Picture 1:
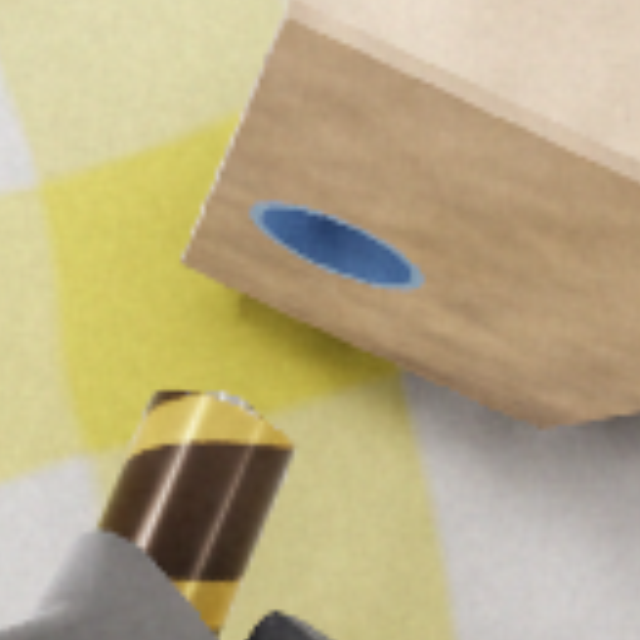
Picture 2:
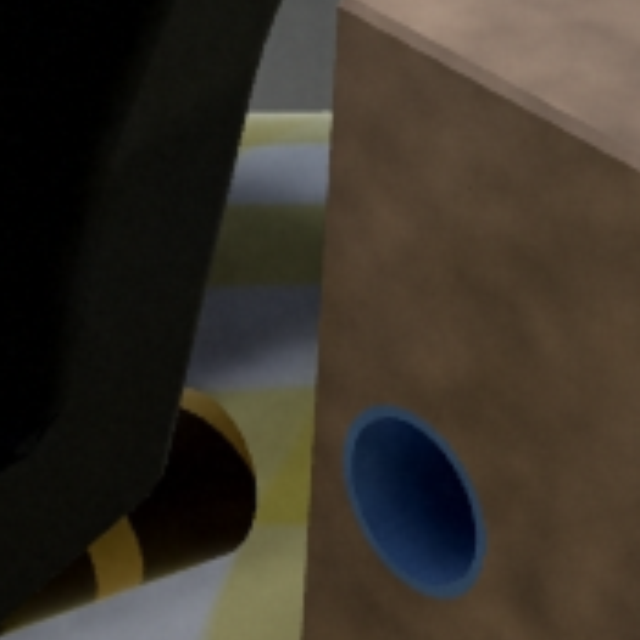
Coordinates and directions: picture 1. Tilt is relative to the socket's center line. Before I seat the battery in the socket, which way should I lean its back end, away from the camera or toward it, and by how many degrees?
Away from the camera, by 9.4 degrees.
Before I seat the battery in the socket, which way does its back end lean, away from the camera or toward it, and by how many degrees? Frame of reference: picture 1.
Toward the camera, by 9.4 degrees.
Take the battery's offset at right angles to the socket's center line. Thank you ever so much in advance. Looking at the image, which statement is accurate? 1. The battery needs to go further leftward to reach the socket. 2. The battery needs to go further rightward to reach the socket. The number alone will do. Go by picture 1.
2
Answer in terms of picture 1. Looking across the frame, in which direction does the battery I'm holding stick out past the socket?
To the left.
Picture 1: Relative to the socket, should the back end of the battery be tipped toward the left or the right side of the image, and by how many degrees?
Toward the left side, 2.5 degrees
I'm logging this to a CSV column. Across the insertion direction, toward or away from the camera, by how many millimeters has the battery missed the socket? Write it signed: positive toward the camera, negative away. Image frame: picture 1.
8.0
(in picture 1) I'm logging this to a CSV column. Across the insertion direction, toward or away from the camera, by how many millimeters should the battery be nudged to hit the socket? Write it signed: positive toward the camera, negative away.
-8.0
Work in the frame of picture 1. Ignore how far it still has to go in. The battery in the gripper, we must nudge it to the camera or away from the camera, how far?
Away from the camera, 8.0 mm.
